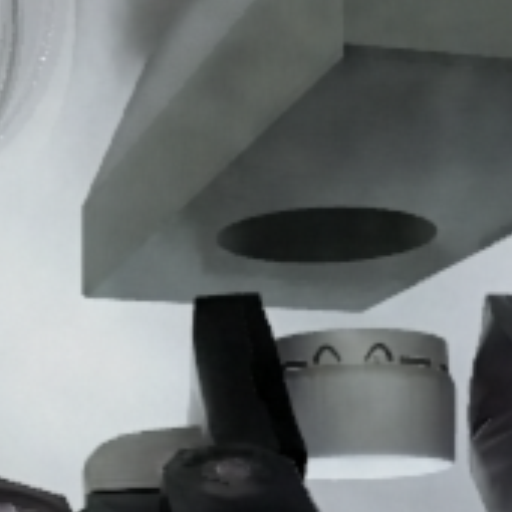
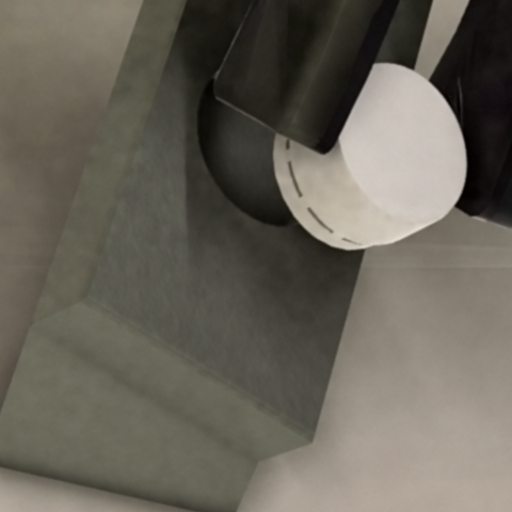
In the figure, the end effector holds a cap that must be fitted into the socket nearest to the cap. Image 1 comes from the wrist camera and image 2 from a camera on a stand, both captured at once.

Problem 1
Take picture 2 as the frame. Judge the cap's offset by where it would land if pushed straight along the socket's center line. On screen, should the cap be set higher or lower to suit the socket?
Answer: higher

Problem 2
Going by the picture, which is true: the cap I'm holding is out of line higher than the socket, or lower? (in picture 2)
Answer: lower

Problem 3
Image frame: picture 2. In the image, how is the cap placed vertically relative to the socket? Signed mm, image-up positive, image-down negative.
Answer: -7.5 mm
